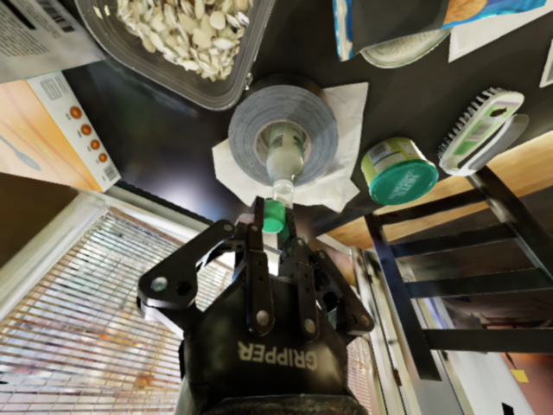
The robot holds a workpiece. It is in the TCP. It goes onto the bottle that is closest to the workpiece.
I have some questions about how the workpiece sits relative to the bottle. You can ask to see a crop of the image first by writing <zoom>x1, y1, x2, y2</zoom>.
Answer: <zoom>220, 160, 320, 260</zoom>
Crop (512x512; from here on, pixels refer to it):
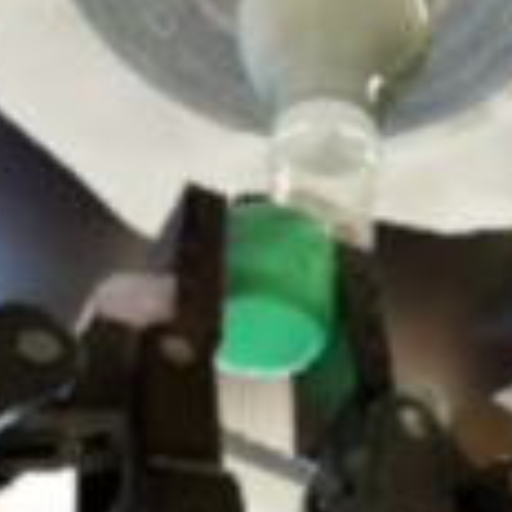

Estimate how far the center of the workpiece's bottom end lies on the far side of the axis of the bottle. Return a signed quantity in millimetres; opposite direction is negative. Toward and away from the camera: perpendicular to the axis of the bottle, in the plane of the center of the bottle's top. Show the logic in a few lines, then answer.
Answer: Leading end at [266, 246], bottle at [318, 245]
Gap along the axis ≈ 4.5 mm
Pushed straight on, it lands at [268, 227]
Its miss has a component of 13.6 px toward the camera
Scale that way ≈ 3.35 px/mm
Offset = 13.6 / 3.35 = 4.1 mm
So: -4.1

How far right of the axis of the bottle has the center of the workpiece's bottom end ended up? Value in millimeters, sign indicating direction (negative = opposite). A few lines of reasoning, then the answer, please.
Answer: Leading end at [266, 246], bottle at [318, 245]
Gap along the axis ≈ 4.5 mm
Pushed straight on, it lands at [268, 227]
Its miss has a component of 51.8 px left
Scale that way ≈ 5.24 px/mm
Offset = 51.8 / 5.24 = 9.9 mm
So: -9.9
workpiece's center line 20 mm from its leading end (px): [256, 334]
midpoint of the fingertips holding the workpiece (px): [260, 251]
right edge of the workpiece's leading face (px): [334, 251]
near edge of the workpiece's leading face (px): [268, 200]
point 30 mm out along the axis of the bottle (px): [310, 379]
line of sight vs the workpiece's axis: 51 deg
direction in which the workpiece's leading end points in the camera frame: [0.07, -0.77, 0.64]
